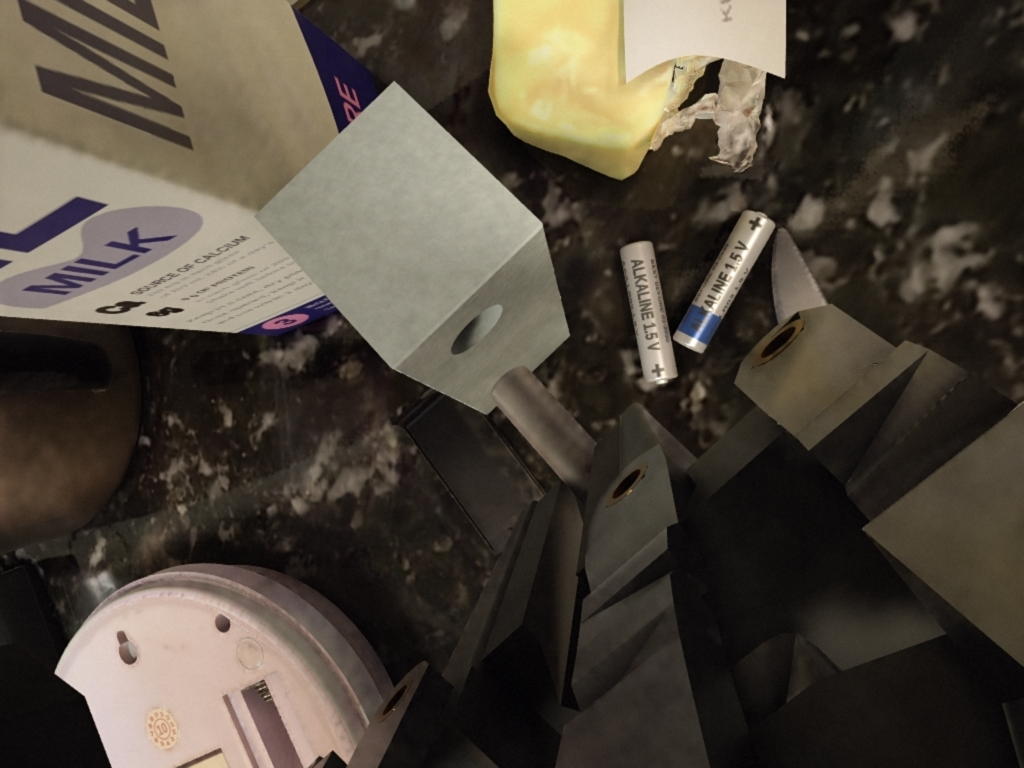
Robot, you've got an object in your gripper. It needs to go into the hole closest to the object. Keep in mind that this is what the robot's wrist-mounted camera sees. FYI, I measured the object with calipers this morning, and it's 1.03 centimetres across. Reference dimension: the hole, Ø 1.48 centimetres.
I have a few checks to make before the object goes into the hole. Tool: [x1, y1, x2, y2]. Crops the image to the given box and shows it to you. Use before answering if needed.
[460, 220, 760, 520]
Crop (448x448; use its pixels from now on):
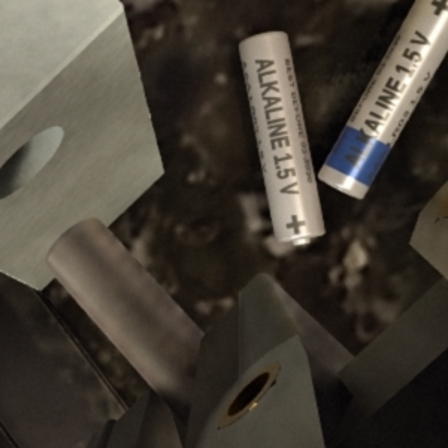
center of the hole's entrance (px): (25, 164)
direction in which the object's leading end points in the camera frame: [-0.64, -0.71, 0.30]
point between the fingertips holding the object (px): (233, 422)
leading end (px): (69, 239)
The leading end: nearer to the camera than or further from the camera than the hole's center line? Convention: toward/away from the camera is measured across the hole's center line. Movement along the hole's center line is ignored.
further
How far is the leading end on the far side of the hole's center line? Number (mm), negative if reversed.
2.8
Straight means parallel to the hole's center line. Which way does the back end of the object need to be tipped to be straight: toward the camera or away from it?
The back end needs to be tipped away from the camera.
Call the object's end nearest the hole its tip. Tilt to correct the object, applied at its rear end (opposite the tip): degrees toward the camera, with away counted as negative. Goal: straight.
-6.3°
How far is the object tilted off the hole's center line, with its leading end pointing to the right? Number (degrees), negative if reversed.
1.6
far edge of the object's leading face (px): (77, 246)
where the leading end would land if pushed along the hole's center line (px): (15, 182)
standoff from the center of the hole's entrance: 11.9 mm
